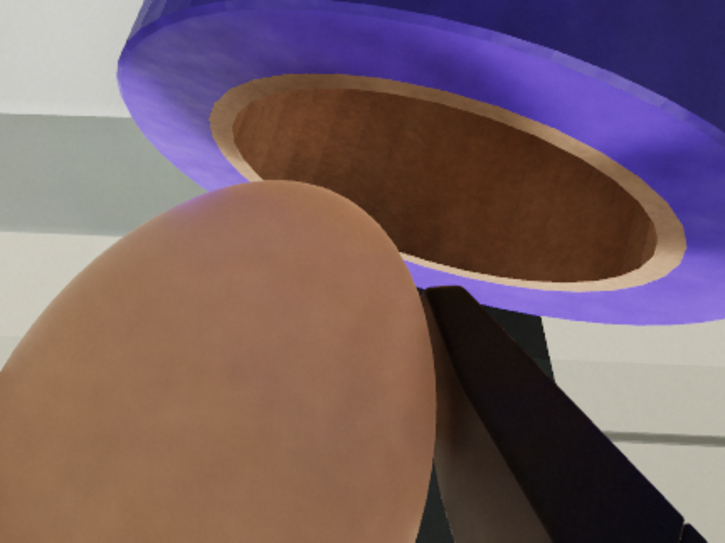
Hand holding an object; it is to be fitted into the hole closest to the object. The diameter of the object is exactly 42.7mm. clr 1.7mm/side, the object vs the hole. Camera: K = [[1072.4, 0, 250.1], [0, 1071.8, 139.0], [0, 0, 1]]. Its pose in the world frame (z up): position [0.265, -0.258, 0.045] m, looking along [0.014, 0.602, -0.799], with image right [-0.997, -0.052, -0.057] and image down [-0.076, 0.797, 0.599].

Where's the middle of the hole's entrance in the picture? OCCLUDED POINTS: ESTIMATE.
[433, 196]
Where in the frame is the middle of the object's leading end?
[335, 206]
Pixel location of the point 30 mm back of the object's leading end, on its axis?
[207, 451]
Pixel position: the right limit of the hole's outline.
[645, 264]
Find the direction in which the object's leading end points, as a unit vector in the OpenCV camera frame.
[0.45, -0.77, 0.45]
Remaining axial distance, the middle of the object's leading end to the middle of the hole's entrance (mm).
3.8 mm
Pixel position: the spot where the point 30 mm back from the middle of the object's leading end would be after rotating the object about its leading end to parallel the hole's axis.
[245, 474]
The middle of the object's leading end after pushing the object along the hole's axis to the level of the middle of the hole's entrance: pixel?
[345, 175]
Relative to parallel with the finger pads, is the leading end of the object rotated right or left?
right
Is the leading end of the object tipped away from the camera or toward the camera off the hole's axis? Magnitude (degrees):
away, 8°
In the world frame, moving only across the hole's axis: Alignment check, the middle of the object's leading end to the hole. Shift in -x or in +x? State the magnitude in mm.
-x, 9.4 mm
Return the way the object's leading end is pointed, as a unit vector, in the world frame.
[-0.39, -0.37, -0.85]
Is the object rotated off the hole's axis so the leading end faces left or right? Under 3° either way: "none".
right
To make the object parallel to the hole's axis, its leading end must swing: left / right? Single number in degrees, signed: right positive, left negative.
-8
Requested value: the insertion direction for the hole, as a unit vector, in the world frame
[-0.26, -0.51, -0.82]
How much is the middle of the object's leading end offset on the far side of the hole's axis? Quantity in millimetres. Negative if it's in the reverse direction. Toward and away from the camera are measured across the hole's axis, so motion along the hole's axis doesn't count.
2.1
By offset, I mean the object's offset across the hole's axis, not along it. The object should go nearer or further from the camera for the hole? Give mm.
Nearer, 2.1 mm.
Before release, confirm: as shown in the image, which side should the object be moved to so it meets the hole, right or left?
Right
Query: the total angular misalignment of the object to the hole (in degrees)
11°
